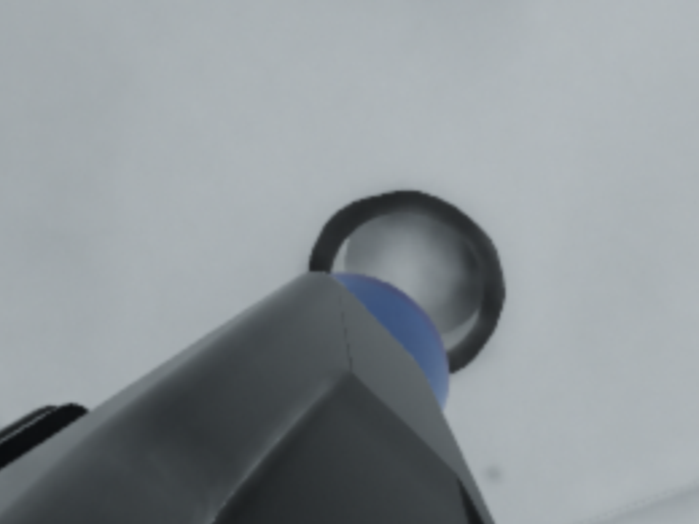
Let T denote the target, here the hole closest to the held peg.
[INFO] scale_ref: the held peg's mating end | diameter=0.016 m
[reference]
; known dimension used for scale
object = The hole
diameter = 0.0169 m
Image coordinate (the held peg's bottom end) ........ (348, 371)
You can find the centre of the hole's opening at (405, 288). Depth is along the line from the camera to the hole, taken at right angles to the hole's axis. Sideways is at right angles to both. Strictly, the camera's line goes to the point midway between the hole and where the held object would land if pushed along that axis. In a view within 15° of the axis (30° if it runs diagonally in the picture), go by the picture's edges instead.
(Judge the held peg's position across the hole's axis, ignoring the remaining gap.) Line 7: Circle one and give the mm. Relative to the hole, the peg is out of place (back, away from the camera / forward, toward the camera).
Forward, toward the camera, 5.6 mm
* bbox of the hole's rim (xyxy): [331, 213, 482, 360]
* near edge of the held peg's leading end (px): (396, 285)
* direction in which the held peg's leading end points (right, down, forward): [0.22, -0.23, 0.95]
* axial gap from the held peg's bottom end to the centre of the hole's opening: 39.9 mm
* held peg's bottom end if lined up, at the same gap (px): (326, 433)
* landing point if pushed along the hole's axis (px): (422, 241)
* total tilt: 4 degrees
